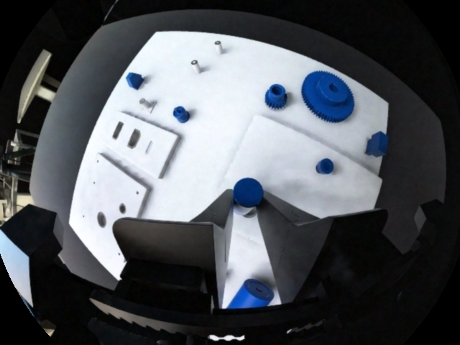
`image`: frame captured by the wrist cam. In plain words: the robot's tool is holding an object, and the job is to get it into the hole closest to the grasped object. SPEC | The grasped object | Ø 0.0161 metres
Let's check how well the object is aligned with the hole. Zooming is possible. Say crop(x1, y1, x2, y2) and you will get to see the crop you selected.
crop(170, 150, 270, 250)
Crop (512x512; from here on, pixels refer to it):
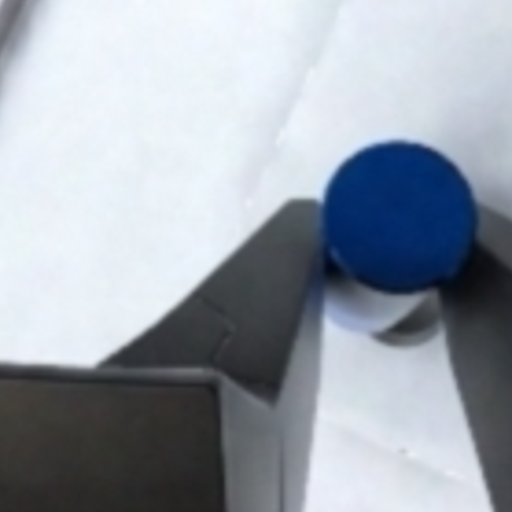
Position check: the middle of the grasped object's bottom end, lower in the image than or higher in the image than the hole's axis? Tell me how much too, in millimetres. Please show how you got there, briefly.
Leading end at [364, 283], hole at [403, 298]
Gap along the axis ≈ 10.1 mm
Pushed straight in, it lands at [369, 277]
Its miss has a component of 20.9 px up in the image
Scale that way ≈ 5.9 px/mm
Offset = 20.9 / 5.9 = 3.5 mm
Answer: Higher, 3.5 mm
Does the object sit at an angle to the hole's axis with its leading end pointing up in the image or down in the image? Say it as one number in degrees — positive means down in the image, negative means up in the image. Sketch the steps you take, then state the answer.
Leading end at [364, 283]
30 mm back along its center line: [382, 249]
If it were straight, that would be at [343, 307]
The difference has a component of 57.1 px up in the image
At about 8.11 px/mm, that's 57.1 / 8.11 = 7.0 mm
Its rear end leans asin(7.0 / 30) = 13° that way, so its leading end points down in the image
Answer: 13
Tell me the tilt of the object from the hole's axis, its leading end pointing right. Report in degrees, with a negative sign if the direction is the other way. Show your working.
Leading end at [364, 283]
30 mm back along its center line: [382, 249]
If it were straight, that would be at [343, 307]
The difference has a component of 37.8 px right
At about 8.16 px/mm, that's 37.8 / 8.16 = 4.6 mm
Its rear end leans asin(4.6 / 30) = 9° that way, so its leading end points left
Answer: -9
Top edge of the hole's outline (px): [403, 248]
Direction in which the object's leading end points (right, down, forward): [-0.01, 0.33, 0.94]
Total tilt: 16°
